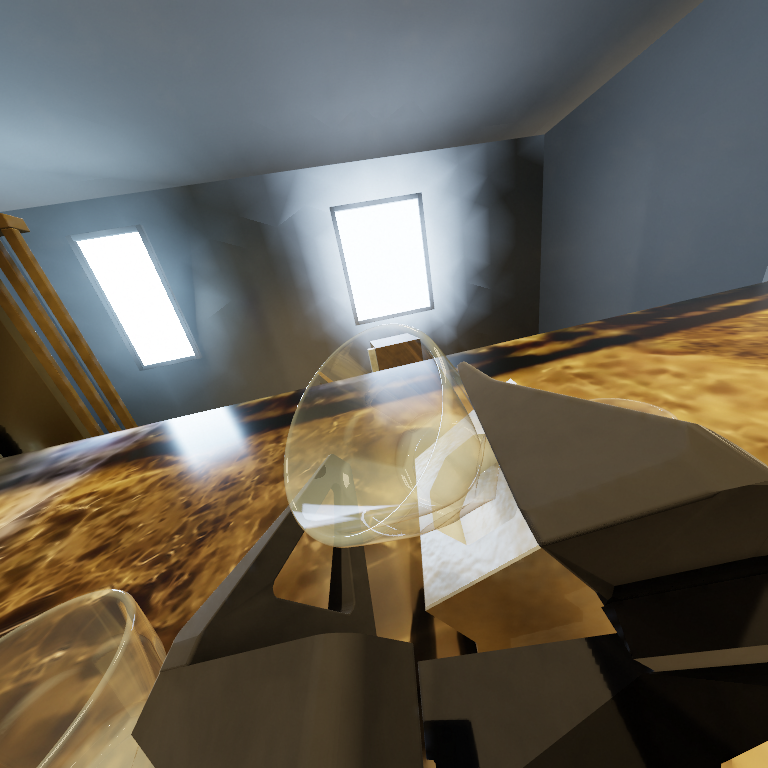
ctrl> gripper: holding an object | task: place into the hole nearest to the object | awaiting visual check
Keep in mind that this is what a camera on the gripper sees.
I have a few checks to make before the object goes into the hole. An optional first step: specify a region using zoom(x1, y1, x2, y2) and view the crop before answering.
zoom(300, 270, 620, 590)
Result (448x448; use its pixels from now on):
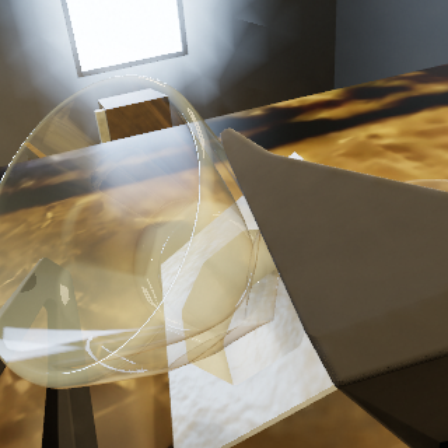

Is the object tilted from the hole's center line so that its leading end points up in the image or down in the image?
up

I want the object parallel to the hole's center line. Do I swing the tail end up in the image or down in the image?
up

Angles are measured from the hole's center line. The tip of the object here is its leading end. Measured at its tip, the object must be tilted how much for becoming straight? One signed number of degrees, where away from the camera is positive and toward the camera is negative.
-31°

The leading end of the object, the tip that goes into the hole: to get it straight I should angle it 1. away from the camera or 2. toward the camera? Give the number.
2
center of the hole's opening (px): (240, 293)
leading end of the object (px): (207, 266)
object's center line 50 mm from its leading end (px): (138, 235)
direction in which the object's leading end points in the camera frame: [0.62, 0.41, 0.67]
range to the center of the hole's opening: 16.6 cm
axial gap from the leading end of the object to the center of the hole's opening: 20.7 mm
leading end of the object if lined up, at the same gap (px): (206, 266)
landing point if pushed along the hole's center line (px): (240, 293)
